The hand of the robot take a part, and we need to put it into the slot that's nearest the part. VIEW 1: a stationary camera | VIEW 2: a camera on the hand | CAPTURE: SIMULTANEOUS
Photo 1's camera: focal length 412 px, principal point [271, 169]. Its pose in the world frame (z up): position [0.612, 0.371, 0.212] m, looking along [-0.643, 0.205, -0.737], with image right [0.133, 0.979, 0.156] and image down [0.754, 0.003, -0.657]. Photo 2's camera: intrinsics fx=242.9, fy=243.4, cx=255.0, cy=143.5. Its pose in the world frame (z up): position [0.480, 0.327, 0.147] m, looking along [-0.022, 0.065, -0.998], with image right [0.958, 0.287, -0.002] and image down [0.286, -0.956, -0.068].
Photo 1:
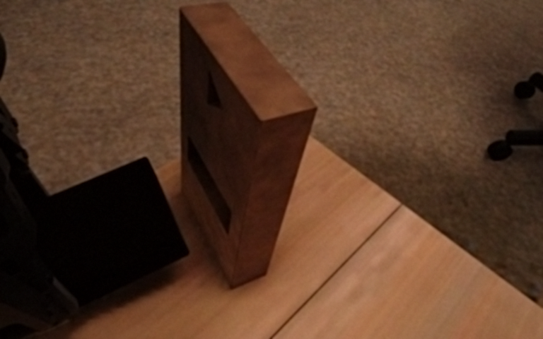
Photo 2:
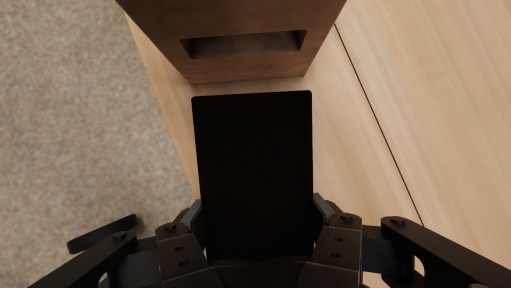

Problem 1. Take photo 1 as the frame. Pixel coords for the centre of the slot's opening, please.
[207, 183]
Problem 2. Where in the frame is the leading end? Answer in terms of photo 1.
[167, 203]
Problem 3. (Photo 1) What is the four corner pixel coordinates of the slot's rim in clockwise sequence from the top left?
[187, 134], [231, 212], [228, 236], [187, 160]
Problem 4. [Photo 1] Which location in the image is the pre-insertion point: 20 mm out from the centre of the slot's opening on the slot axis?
[174, 193]
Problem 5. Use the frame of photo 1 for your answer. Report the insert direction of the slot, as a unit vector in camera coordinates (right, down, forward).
[0.87, -0.27, 0.42]
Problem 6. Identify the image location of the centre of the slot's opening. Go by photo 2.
[244, 45]
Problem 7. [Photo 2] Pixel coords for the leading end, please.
[251, 93]
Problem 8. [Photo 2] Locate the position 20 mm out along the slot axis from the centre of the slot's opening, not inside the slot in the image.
[247, 82]
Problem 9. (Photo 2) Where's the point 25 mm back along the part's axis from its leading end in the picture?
[253, 139]
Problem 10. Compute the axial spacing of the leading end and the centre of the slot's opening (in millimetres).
25
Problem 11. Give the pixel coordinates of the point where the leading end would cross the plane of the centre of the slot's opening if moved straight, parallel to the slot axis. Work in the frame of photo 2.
[248, 49]
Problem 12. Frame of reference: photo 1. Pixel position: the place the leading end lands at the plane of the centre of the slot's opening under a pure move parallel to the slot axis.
[208, 190]
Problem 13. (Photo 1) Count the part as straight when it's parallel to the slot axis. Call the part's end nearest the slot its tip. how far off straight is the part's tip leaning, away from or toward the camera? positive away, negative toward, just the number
-11.9°
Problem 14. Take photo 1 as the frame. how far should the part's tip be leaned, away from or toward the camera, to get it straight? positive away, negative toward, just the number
+11.9°
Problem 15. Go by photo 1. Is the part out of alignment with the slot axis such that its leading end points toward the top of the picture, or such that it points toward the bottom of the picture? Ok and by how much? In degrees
7.1° up
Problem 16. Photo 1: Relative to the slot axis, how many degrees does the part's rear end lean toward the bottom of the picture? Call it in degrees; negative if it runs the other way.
7.1
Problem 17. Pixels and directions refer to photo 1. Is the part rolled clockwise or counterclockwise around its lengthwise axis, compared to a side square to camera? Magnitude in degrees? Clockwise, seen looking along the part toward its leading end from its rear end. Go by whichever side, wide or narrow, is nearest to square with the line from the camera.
34.9° counterclockwise
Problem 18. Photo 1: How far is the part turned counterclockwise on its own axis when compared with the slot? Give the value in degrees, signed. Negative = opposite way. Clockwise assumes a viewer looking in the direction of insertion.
-0.2
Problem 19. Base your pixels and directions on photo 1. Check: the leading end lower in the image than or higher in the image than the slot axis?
Lower
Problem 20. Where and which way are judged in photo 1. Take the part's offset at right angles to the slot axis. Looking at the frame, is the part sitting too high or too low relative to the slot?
Too low
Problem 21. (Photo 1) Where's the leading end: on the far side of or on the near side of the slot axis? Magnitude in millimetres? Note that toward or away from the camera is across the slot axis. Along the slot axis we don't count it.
3 mm to the far side
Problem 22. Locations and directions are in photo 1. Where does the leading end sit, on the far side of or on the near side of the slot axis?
Far side
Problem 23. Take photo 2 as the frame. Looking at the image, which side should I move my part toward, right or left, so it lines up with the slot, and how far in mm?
Left, 2 mm
